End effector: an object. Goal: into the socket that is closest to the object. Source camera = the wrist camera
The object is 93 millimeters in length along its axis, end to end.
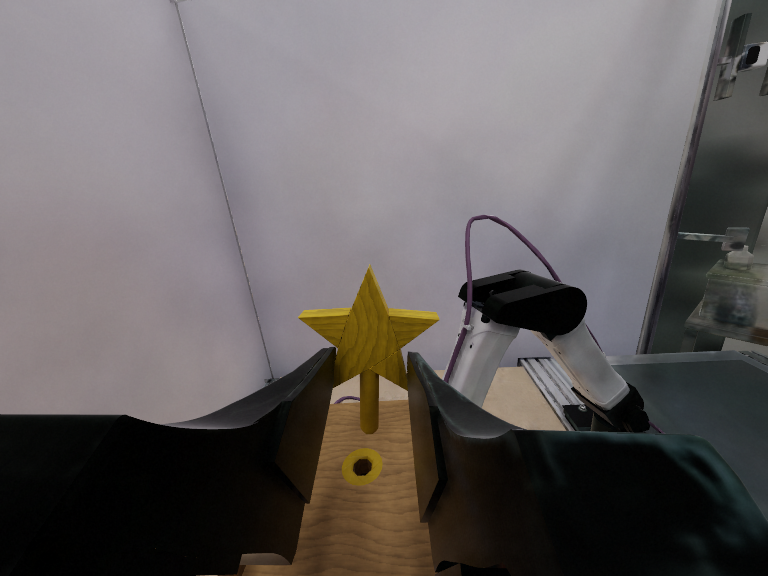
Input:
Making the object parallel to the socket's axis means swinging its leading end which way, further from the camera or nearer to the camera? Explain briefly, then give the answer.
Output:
If it were straight, the object would be seen about 46° from end-on
It's seen about 49° from end-on
Its top leans 49 - 46 = 3° further from the camera, so its leading end points nearer to the camera
=> further
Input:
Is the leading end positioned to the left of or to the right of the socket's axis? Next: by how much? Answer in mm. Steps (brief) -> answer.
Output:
Leading end at [369, 429], socket at [362, 465]
Gap along the axis ≈ 26.0 mm
Pushed straight in, it lands at [374, 464]
Its miss has a component of 12.4 px to the right
Scale that way ≈ 1.73 px/mm
Offset = 12.4 / 1.73 = 7.2 mm
=> right, 7.2 mm
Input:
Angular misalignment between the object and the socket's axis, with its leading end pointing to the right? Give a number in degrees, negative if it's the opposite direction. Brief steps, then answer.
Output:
Leading end at [369, 429]
50 mm back along its center line: [369, 347]
If it were straight, that would be at [358, 351]
The difference has a component of 11.5 px to the right
At about 1.98 px/mm, that's 11.5 / 1.98 = 5.8 mm
Its top leans asin(5.8 / 50) = 7° that way, so its leading end points to the left
=> -7
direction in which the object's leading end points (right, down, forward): [-0.01, 0.97, 0.26]
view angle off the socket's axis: 41 deg
